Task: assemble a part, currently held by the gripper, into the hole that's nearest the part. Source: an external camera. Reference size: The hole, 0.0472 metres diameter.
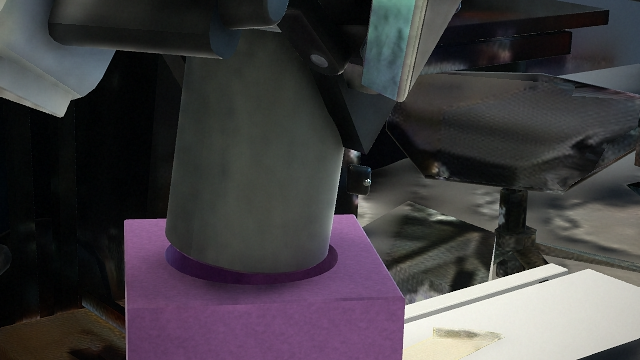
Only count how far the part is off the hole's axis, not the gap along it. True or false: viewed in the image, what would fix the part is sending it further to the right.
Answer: True
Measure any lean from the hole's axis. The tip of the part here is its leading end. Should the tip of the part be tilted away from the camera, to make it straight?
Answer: No
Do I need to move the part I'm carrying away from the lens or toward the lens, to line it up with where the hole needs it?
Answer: I need to move it away from the lens.
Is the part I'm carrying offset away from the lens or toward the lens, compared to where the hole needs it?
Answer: It's offset toward the lens.
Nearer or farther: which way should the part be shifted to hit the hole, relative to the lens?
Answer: Farther
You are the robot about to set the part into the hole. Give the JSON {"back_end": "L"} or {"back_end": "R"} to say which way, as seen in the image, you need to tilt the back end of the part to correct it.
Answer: {"back_end": "L"}
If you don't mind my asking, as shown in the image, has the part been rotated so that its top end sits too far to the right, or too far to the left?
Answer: Its top end sits 7° too far to the right.
